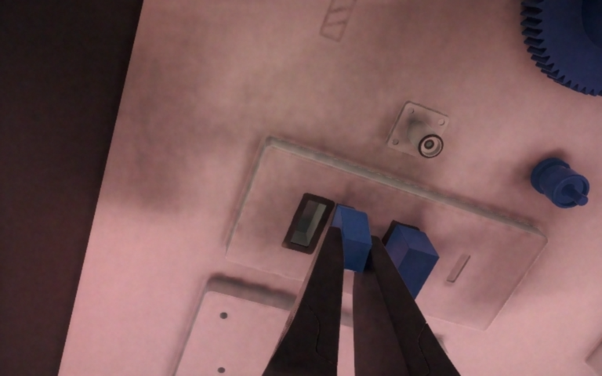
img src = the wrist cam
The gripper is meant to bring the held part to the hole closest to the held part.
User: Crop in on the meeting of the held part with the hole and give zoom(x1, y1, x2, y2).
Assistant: zoom(290, 180, 440, 330)
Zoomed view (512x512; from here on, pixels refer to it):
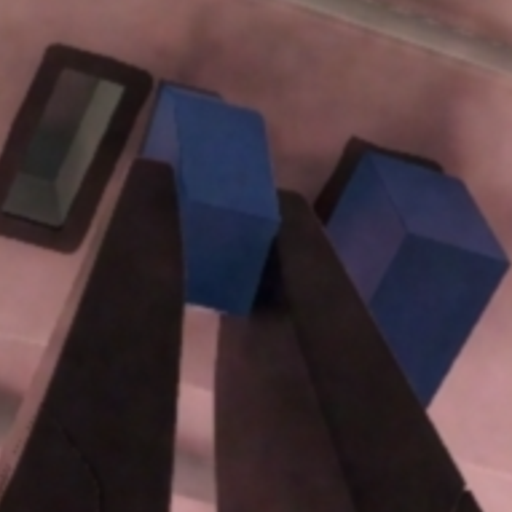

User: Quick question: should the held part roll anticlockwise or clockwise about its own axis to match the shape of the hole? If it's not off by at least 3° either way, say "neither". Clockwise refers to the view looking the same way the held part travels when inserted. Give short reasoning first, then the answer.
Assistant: Across its leading end, its midline runs from [135, 159] to [194, 173]
Matched to the hole, that would run from [136, 157] to [193, 175]
So it's rolled about 5° anticlockwise
So: Clockwise

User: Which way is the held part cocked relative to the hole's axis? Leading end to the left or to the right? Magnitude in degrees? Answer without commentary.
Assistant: Left, 5°

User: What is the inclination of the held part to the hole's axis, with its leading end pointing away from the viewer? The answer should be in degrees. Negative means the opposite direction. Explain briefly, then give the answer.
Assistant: If it were straight, the held part would be seen about 32° from end-on
It's seen about 22° from end-on
Its back end leans 32 - 22 = 10° toward the viewer, so its leading end points away from the viewer
So: 10

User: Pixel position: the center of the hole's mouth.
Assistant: [62, 151]

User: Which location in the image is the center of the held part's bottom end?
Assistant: [164, 166]

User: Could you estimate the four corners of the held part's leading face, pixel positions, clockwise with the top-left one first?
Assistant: [160, 78], [219, 92], [169, 252], [111, 238]

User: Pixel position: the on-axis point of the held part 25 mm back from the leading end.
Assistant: [216, 255]

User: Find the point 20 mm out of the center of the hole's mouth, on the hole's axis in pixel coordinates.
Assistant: [77, 255]

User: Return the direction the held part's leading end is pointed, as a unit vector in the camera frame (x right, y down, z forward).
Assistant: [-0.11, -0.24, 0.96]

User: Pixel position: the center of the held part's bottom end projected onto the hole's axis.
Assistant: [65, 172]

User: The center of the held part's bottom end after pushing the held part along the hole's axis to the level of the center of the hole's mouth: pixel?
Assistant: [159, 146]

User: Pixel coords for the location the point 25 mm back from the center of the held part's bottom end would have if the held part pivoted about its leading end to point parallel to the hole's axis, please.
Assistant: [200, 304]
